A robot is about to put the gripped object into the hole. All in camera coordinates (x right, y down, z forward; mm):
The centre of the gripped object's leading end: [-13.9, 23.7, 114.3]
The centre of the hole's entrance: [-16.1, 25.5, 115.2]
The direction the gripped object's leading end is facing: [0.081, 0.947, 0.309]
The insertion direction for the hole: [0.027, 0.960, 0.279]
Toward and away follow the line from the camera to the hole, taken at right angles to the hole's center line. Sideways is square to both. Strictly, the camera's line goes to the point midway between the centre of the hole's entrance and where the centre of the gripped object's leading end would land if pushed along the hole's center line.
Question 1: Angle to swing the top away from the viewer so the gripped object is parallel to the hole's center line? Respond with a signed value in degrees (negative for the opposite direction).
1.3
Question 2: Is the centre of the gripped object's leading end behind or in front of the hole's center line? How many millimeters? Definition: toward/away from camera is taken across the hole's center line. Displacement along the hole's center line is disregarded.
1 mm in front
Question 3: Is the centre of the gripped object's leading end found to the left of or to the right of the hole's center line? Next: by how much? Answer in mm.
2 mm right
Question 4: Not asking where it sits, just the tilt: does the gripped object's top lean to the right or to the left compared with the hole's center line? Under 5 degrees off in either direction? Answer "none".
none
